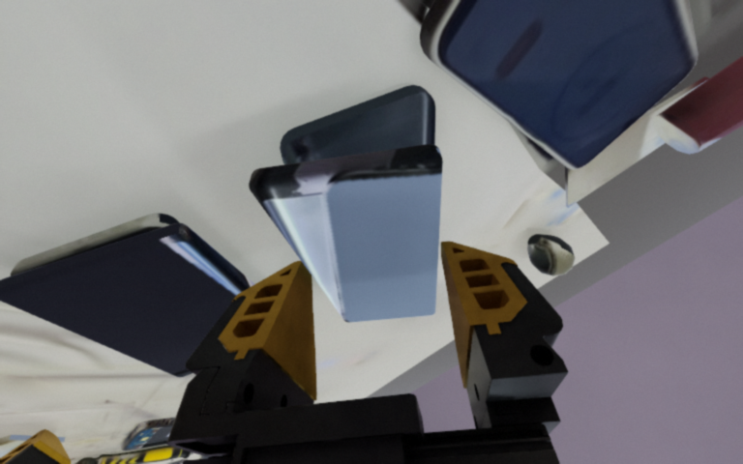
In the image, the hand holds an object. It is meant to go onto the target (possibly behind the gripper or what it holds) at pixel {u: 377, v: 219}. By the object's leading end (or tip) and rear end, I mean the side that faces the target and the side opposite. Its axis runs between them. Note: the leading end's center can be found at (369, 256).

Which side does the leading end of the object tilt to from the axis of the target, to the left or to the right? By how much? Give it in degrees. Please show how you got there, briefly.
Leading end at (369, 256)
10 mm back along its center line: (370, 272)
If it were straight, that would be at (375, 271)
The difference has a component of 5.2 px to the left
At about 1.97 px/mm, that's 5.2 / 1.97 = 2.6 mm
Its rear end leans asin(2.6 / 10) = 15° that way, so its leading end points to the right
So: right, 15°
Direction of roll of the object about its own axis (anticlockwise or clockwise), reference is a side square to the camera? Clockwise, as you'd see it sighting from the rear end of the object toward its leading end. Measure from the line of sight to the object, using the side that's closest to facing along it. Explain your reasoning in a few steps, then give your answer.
Across its leading end, its midline runs from (306, 263) to (435, 248)
Square to the camera, that would run from (304, 259) to (434, 253)
So it's rolled about 7° anticlockwise
So: anticlockwise
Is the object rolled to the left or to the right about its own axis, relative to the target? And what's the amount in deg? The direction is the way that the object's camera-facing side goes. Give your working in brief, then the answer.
Across its leading end, its midline runs from (306, 263) to (435, 248)
Matched to the target, that would run from (306, 263) to (435, 248)
So it's rolled about 0°
So: 0°
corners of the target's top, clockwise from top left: (271, 140), (437, 88), (433, 259), (343, 292)
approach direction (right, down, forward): [-0.31, -0.72, 0.62]
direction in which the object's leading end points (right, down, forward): [-0.05, -0.78, 0.62]
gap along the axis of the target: 22.8 mm
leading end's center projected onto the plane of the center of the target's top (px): (357, 225)
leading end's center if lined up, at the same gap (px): (391, 248)
